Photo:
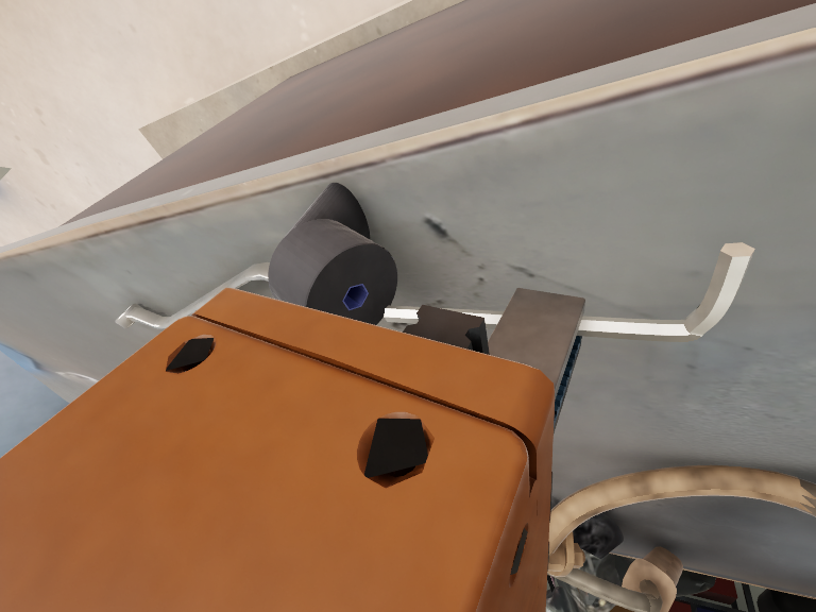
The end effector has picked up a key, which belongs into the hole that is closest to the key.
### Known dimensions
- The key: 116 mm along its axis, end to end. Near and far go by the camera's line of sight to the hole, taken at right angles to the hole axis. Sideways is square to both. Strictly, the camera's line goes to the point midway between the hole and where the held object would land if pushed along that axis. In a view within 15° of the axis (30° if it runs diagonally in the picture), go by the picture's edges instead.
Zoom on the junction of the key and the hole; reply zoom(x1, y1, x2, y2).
zoom(320, 250, 440, 370)
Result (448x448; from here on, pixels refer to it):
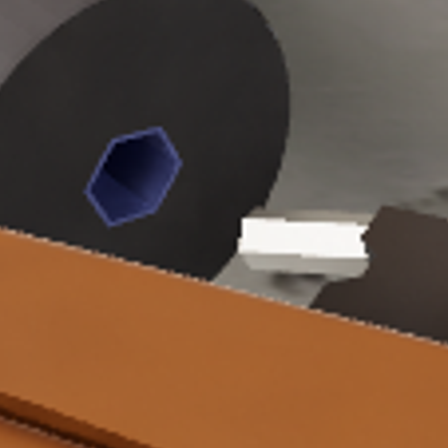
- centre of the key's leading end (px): (252, 238)
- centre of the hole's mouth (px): (134, 176)
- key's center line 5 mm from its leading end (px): (291, 240)
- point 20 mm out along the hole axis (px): (243, 257)
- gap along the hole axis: 13.2 mm
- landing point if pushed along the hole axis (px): (183, 188)
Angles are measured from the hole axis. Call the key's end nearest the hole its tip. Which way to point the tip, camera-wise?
Away from the camera.
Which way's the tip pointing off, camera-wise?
Toward the camera.
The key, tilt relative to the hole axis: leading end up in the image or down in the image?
down
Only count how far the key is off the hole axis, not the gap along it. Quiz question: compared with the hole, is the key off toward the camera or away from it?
Away from it
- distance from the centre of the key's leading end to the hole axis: 8.6 mm
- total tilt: 30.2°
